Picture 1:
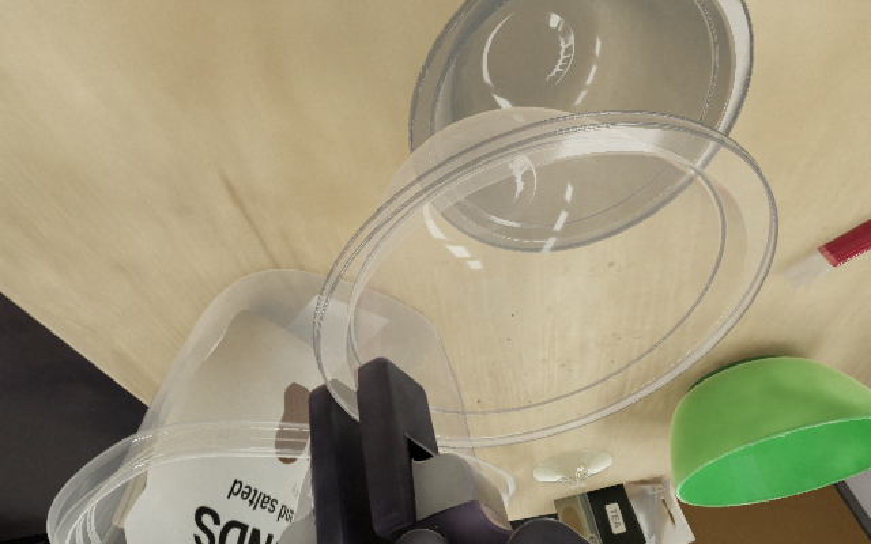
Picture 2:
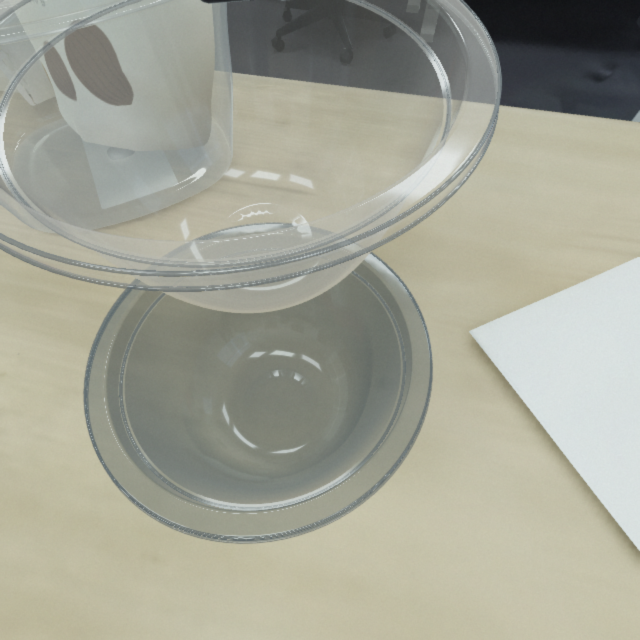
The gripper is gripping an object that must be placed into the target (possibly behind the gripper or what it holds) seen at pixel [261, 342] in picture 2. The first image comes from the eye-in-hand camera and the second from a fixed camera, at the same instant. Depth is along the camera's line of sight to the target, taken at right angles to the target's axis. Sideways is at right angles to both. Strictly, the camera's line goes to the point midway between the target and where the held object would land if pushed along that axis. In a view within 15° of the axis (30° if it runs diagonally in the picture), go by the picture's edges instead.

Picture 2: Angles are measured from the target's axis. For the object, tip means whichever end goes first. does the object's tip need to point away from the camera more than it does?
no
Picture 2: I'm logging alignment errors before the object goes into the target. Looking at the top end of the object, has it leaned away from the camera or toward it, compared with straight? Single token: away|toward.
toward
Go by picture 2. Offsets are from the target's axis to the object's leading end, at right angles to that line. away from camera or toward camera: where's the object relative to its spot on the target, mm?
away from camera, 29.9 mm
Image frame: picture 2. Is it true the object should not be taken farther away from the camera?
Yes
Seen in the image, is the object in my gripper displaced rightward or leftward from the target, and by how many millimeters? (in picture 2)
Rightward, 7.5 mm
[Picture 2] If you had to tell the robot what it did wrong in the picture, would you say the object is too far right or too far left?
I'd say it's too far right.
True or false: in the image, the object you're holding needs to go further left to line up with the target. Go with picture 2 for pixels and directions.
True
